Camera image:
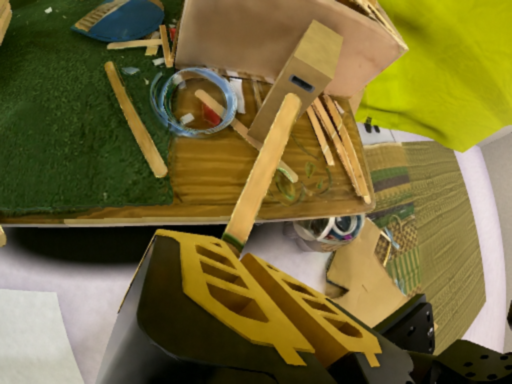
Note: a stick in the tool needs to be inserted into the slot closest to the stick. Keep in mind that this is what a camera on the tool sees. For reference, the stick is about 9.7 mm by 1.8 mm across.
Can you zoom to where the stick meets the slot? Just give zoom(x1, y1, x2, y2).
zoom(240, 40, 360, 160)
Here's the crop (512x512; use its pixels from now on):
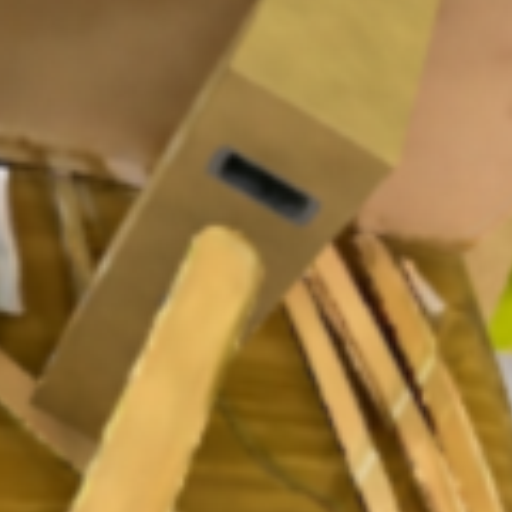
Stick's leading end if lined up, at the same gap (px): [232, 261]
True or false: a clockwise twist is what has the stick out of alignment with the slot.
True
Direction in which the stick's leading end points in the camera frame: [0.37, -0.88, 0.31]
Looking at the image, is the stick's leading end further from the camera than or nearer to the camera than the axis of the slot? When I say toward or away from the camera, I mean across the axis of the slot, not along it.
Nearer
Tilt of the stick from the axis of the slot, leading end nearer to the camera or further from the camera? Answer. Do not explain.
Nearer
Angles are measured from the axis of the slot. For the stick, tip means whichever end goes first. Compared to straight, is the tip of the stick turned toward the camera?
Yes
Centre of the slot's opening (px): [263, 186]
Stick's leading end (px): [239, 236]
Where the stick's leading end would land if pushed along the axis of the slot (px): [270, 162]
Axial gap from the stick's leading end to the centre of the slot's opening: 16 mm
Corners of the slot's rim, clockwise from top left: [230, 151], [312, 200], [295, 221], [214, 174]
